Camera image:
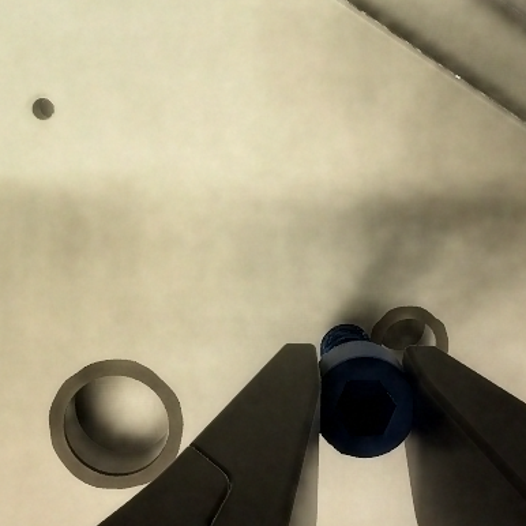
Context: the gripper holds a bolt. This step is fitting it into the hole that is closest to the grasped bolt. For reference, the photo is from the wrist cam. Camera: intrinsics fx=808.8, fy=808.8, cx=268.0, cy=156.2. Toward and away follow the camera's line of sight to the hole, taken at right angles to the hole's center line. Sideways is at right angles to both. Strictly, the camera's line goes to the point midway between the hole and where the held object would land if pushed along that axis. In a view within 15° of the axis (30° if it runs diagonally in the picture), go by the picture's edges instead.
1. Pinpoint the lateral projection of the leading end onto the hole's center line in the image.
(411, 350)

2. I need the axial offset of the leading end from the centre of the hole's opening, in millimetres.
2 mm

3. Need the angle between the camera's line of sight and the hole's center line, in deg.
22 degrees

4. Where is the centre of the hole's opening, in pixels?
(409, 345)

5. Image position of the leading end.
(345, 348)

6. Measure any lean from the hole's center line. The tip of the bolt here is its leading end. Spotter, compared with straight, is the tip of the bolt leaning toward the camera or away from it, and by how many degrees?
Away from the camera, 5°

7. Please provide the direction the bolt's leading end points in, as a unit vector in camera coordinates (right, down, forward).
[0.01, -0.02, 1.00]

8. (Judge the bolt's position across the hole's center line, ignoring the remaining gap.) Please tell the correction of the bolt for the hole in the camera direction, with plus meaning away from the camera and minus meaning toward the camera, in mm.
+4 mm

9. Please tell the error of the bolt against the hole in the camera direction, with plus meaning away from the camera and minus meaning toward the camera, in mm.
-4 mm

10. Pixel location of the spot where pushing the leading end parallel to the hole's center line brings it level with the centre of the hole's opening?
(344, 343)
